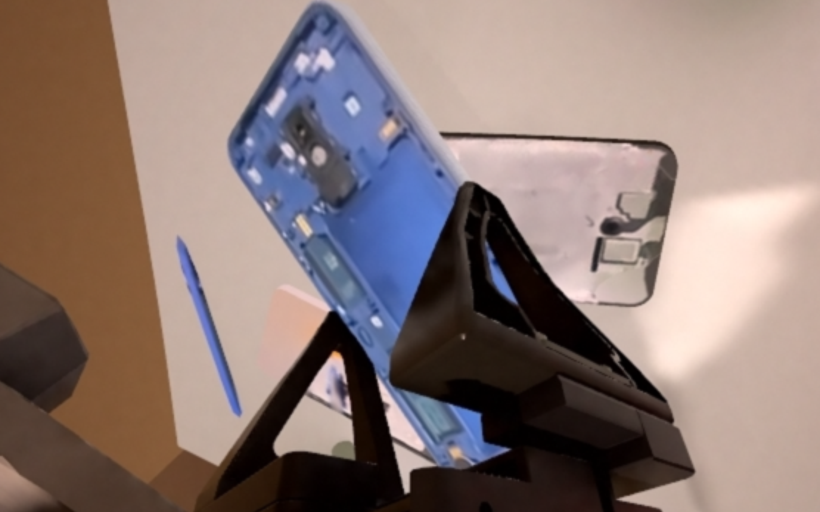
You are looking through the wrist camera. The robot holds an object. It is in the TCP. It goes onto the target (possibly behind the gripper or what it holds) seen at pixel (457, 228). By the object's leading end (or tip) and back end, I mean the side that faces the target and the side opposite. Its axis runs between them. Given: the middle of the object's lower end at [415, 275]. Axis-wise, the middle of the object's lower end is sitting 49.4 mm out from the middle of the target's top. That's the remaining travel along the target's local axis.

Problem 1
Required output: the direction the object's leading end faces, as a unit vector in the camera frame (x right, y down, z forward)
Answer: [0.48, -0.29, 0.83]
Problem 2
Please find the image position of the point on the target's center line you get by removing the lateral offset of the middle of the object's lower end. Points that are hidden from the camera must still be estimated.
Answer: [413, 278]
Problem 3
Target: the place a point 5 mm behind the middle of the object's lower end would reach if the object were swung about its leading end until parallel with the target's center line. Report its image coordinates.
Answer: [410, 281]
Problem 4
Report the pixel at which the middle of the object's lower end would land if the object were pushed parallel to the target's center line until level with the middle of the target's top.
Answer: [459, 226]
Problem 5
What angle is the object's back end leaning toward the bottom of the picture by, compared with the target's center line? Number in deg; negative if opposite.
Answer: -10
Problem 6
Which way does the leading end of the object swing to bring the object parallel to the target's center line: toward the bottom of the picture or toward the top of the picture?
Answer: Up
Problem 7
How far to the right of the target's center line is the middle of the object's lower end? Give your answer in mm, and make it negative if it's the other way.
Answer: +1.0
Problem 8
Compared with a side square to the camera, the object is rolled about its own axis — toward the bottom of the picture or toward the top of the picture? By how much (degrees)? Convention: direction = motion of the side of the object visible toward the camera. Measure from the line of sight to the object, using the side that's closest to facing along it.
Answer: 13° up
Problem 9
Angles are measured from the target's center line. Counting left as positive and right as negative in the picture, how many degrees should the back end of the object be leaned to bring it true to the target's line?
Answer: -11°
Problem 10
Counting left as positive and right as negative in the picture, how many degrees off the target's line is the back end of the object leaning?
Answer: 11°
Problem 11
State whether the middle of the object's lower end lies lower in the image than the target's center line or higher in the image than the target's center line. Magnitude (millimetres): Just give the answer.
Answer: 1.4 mm higher
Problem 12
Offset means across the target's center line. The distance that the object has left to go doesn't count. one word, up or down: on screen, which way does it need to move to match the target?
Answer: down
